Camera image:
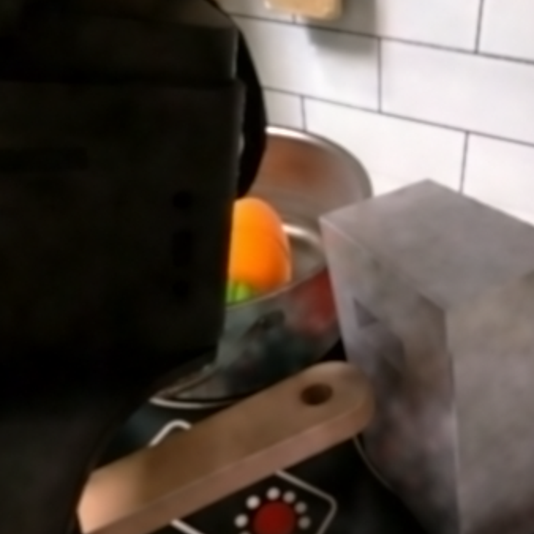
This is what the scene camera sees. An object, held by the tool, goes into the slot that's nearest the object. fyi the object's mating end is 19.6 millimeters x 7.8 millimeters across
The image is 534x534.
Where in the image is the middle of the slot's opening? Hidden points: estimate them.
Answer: (378, 335)

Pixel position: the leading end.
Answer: (366, 383)

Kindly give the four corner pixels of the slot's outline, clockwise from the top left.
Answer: (352, 295), (403, 340), (408, 379), (358, 331)

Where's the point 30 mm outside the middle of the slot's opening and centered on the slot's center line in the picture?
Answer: (256, 391)

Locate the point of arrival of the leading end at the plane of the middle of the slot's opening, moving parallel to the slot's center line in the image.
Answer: (384, 374)

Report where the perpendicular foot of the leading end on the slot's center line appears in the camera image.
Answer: (360, 344)

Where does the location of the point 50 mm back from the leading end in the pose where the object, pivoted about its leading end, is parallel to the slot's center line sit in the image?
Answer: (157, 485)

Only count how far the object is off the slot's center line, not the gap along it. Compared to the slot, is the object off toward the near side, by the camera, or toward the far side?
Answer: Toward the far side, 8.2 mm.

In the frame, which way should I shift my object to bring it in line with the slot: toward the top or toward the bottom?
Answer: top

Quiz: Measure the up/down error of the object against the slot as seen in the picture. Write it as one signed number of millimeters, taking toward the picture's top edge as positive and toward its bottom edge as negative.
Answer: -8.8 mm
